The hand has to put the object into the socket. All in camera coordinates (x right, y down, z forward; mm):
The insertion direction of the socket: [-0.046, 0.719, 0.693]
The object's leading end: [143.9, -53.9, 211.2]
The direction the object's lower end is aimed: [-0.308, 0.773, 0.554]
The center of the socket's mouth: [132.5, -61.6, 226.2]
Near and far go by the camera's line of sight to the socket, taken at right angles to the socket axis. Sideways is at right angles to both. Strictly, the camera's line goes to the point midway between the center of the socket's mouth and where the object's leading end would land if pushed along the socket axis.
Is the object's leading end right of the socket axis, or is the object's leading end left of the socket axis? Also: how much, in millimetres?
Right, 18 mm
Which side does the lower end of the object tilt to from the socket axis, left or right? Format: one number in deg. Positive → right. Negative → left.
-8
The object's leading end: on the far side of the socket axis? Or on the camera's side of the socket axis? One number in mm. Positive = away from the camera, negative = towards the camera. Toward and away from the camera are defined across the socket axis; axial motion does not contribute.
-6
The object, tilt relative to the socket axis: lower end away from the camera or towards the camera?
Towards
